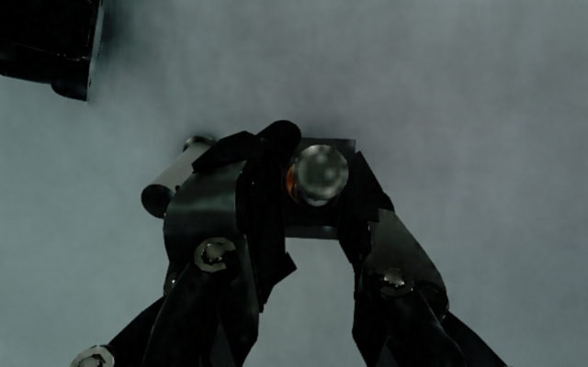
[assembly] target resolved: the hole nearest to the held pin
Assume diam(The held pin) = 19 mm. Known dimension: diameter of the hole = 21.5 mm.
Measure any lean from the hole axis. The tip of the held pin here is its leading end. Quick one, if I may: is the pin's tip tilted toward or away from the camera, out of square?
Away
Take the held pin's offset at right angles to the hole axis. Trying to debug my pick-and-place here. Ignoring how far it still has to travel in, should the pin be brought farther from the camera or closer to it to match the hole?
Farther
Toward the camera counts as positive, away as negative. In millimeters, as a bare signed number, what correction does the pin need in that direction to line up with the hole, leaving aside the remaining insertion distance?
-5
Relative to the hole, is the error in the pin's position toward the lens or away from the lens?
Toward the lens
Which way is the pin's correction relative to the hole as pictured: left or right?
Left
